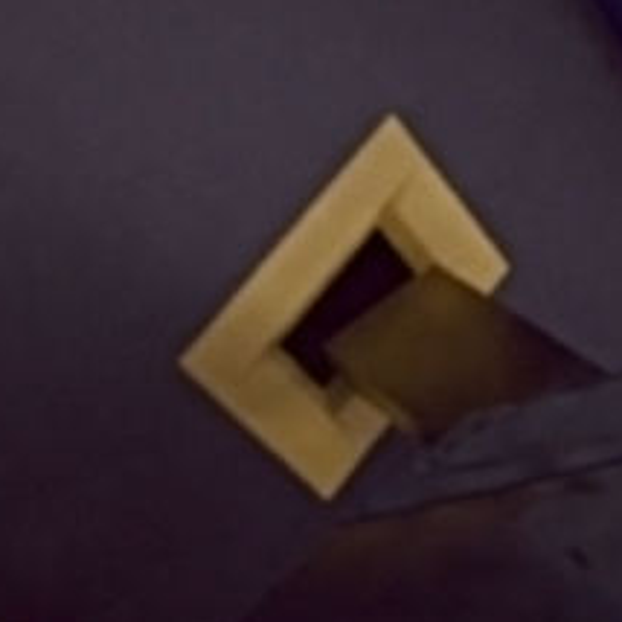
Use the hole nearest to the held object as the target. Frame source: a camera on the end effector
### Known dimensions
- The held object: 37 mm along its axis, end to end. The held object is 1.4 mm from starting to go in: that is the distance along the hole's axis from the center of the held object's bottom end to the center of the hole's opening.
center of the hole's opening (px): [360, 310]
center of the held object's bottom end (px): [391, 324]
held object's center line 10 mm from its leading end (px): [454, 367]
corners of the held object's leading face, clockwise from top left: [320, 346], [435, 262], [457, 303], [347, 386]
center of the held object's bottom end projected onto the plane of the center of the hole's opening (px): [380, 321]
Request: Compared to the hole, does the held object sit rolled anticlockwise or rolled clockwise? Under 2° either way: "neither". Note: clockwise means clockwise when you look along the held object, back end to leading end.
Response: clockwise
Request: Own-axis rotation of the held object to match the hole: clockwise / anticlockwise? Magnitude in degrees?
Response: 8.9° anticlockwise
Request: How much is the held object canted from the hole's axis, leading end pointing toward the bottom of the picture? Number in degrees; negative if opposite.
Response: -10.8
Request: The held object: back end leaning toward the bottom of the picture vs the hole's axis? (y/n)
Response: yes
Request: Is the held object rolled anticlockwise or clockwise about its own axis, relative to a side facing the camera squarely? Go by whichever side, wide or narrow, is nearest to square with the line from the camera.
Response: clockwise
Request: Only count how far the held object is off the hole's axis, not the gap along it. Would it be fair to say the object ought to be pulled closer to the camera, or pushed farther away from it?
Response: pulled
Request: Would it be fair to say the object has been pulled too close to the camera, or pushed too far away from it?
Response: pushed
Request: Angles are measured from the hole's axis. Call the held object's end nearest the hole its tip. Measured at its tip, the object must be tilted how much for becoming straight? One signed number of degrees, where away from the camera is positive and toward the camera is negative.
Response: -4.5°
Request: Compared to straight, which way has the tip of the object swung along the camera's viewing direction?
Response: Away from the camera
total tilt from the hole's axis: 11.7°
